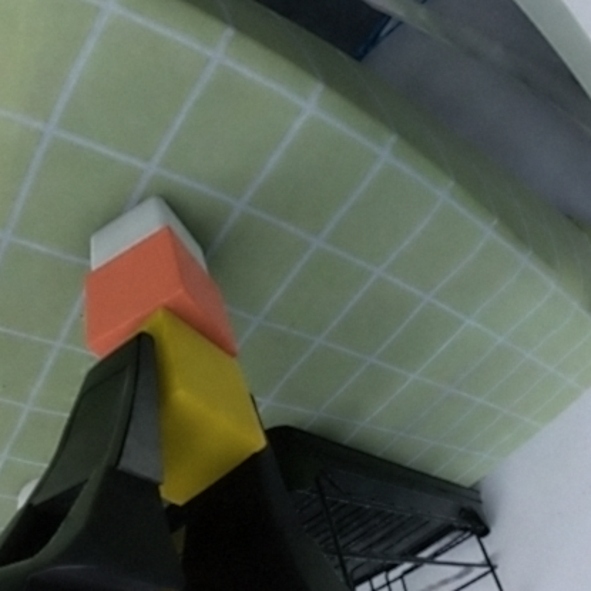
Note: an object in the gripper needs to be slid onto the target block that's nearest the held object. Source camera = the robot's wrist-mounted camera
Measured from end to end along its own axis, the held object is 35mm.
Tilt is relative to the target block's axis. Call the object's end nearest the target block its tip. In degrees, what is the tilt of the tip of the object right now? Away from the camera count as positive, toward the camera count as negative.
+6°
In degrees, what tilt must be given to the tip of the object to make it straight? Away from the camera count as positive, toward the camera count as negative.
-6°
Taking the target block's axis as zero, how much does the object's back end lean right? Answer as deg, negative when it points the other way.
1
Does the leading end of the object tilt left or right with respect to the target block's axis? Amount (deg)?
Left, 1°
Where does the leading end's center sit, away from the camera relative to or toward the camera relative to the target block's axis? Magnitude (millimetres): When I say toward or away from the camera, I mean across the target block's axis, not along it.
Away, 3.8 mm
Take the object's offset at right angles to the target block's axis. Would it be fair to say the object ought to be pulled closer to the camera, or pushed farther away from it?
pulled
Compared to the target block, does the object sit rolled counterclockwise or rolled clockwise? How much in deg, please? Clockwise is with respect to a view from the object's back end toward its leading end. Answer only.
Counterclockwise, 12°
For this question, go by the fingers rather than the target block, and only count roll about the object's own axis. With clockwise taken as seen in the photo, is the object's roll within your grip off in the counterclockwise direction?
No
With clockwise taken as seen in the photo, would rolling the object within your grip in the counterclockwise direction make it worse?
No
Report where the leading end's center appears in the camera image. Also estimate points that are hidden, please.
(163, 369)
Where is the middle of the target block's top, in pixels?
(165, 352)
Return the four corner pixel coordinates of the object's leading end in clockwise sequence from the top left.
(85, 376), (161, 304), (239, 362), (164, 422)
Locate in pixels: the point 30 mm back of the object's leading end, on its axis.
(177, 441)
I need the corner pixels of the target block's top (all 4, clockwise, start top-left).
(84, 347), (184, 288), (241, 356), (149, 403)
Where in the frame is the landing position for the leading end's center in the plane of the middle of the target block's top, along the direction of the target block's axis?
(161, 361)
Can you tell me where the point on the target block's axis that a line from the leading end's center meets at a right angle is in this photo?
(166, 359)
